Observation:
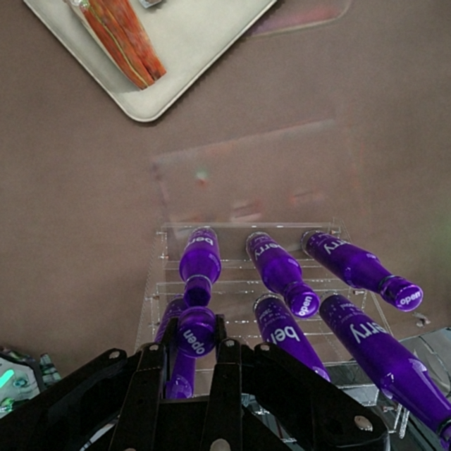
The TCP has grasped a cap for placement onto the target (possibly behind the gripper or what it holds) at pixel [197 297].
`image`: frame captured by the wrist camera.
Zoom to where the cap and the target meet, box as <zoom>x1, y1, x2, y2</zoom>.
<zoom>150, 270, 250, 370</zoom>
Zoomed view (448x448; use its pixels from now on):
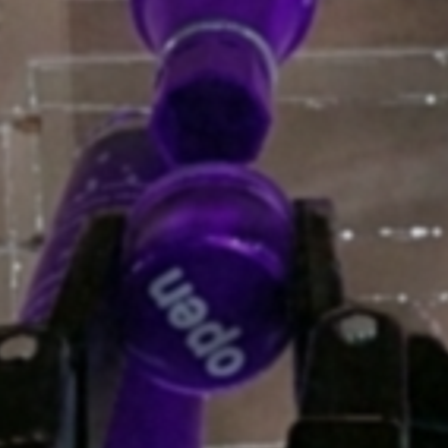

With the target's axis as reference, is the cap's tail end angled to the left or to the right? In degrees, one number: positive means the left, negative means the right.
+0.8

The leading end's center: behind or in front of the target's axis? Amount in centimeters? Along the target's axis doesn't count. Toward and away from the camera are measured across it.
0.41 cm behind

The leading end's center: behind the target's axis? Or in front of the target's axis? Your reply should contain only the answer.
behind

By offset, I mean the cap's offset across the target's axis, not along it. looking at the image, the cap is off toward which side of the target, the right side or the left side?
the right side

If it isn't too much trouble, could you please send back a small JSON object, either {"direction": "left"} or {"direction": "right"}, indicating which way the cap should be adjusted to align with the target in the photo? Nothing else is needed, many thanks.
{"direction": "left"}

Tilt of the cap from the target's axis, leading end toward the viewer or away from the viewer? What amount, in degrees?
1.4 degrees away

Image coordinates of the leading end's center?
[212, 241]

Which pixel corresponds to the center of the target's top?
[210, 124]

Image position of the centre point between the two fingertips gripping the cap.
[213, 264]

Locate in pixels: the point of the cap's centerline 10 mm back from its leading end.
[208, 283]

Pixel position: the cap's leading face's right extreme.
[300, 246]

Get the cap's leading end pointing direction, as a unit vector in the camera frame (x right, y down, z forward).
[-0.07, -0.19, 0.98]
